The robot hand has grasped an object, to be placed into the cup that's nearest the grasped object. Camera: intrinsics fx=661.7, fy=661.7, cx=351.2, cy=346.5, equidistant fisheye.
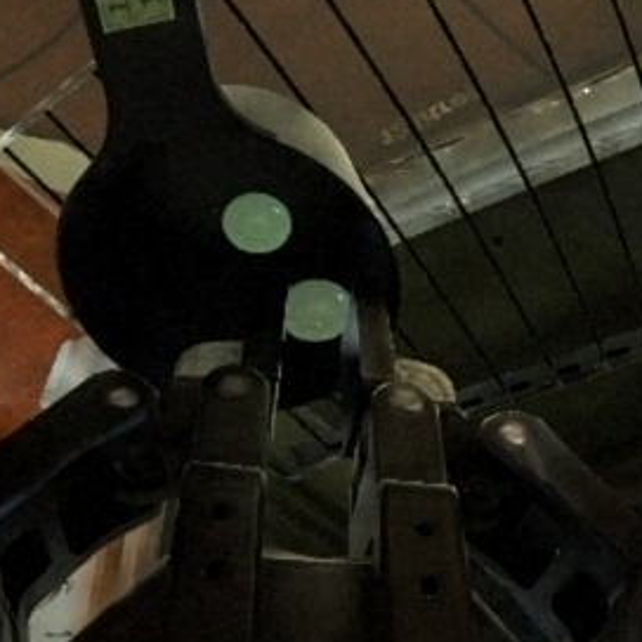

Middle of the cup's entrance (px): (226, 298)
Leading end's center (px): (316, 301)
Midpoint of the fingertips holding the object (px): (314, 313)
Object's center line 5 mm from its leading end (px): (315, 316)
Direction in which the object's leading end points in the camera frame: [0.00, -0.75, 0.67]
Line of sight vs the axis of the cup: 46 degrees
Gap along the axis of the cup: 2 mm
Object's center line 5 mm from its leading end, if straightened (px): (315, 316)
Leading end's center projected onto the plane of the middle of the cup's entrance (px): (316, 295)

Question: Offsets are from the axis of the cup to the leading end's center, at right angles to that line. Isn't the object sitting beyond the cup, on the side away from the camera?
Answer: No

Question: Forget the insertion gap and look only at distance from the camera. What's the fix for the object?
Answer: Move it away from the camera.

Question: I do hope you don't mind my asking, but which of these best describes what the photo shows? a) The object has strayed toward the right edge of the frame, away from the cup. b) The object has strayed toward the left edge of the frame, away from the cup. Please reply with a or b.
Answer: a

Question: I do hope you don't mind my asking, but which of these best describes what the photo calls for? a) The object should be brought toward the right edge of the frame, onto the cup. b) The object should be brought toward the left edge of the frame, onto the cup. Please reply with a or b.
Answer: b
